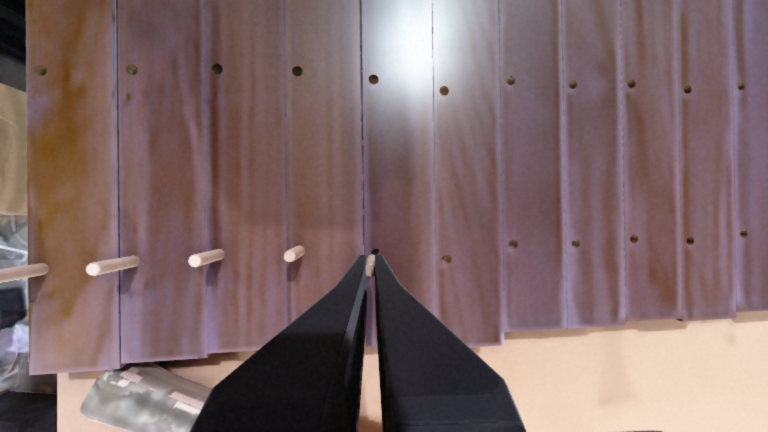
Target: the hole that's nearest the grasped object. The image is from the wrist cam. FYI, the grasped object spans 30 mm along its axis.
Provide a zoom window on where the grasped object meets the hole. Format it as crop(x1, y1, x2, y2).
crop(330, 200, 430, 300)
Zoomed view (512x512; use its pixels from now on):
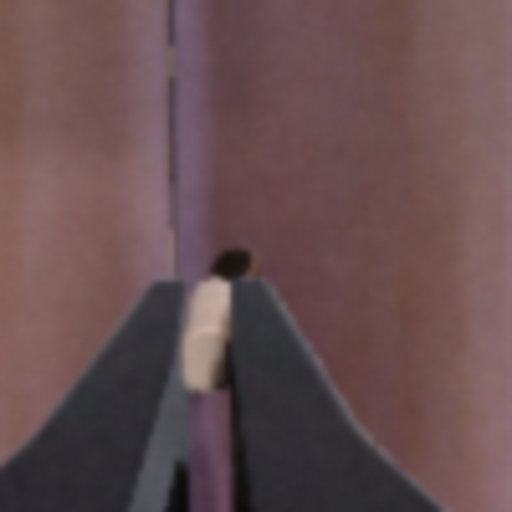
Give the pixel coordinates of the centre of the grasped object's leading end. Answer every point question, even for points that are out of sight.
(214, 305)
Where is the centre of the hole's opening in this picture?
(236, 274)
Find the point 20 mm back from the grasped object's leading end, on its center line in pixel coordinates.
(210, 339)
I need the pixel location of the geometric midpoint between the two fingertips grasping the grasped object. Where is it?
(210, 332)
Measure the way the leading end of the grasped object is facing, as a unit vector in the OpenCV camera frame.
[-0.03, 0.02, 1.00]
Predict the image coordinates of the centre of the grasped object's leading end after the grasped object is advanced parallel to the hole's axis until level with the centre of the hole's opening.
(213, 301)
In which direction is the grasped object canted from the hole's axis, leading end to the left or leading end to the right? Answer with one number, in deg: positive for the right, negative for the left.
4
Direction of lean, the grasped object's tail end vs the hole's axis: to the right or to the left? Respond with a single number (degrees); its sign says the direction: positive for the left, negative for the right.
4
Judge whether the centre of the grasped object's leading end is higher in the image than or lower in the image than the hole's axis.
Lower
